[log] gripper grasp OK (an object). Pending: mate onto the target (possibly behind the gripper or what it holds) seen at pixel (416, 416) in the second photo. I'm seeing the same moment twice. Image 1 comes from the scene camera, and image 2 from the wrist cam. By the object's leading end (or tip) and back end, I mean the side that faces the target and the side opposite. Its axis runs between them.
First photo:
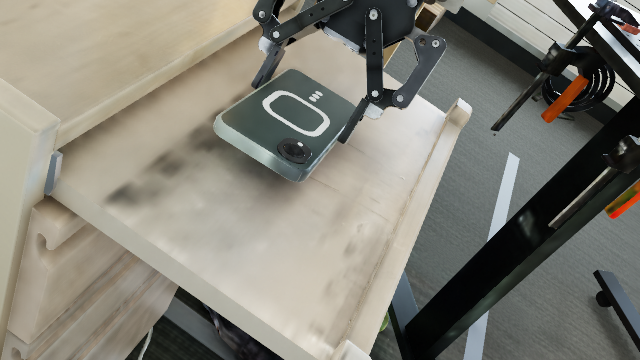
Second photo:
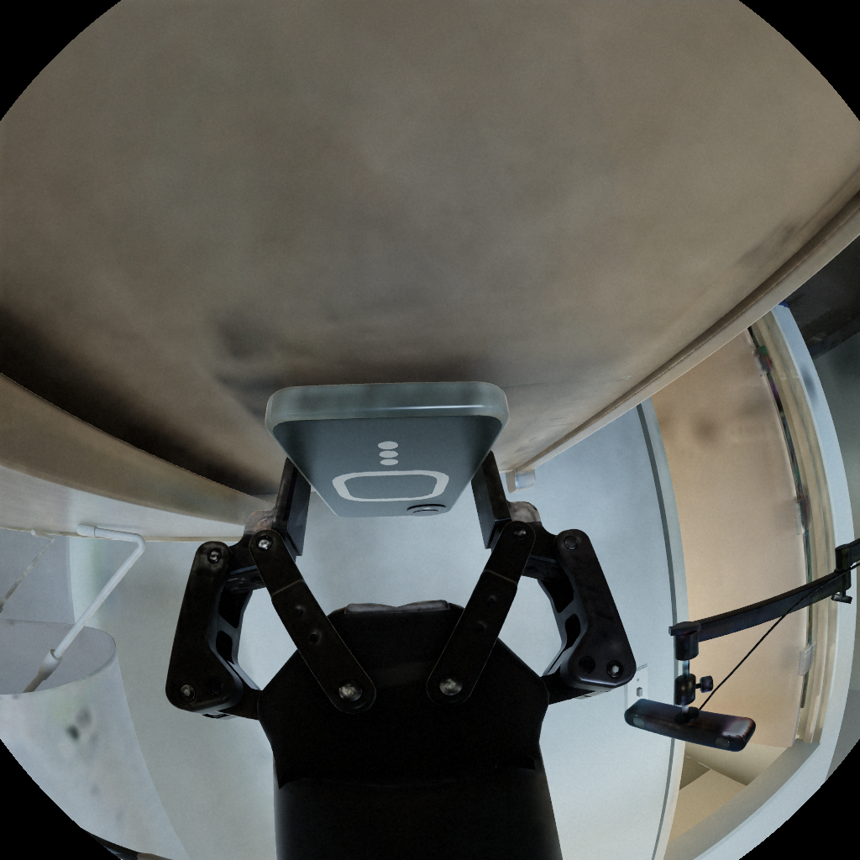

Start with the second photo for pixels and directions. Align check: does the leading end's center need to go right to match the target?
yes
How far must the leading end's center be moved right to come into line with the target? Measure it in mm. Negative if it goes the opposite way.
14
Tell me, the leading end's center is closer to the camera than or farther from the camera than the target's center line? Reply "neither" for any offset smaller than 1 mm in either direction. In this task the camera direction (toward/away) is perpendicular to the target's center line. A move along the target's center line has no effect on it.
farther
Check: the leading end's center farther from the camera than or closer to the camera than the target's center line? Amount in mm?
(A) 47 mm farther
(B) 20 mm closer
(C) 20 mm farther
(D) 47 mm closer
C
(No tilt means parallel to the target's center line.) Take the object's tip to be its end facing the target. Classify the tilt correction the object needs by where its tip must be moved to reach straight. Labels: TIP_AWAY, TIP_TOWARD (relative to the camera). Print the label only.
TIP_TOWARD
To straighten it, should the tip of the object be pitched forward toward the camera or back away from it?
The tip should be pitched forward toward the camera.
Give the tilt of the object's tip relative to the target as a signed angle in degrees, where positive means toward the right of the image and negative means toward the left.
+3°
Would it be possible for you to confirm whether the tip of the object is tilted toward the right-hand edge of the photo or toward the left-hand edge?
It is tilted toward the right-hand edge.
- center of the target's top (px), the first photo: [307, 135]
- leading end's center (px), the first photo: [292, 123]
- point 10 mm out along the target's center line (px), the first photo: [312, 126]
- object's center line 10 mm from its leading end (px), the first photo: [297, 113]
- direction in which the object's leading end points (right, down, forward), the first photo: [-0.42, 0.74, 0.52]
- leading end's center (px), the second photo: [390, 464]
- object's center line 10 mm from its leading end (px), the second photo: [391, 485]
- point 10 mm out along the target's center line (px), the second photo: [419, 439]
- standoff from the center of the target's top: 15 mm
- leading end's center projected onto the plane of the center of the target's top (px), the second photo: [387, 433]
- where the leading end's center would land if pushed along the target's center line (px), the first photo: [284, 137]
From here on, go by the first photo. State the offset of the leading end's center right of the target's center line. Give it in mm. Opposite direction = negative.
-15
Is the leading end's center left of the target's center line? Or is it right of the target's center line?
left
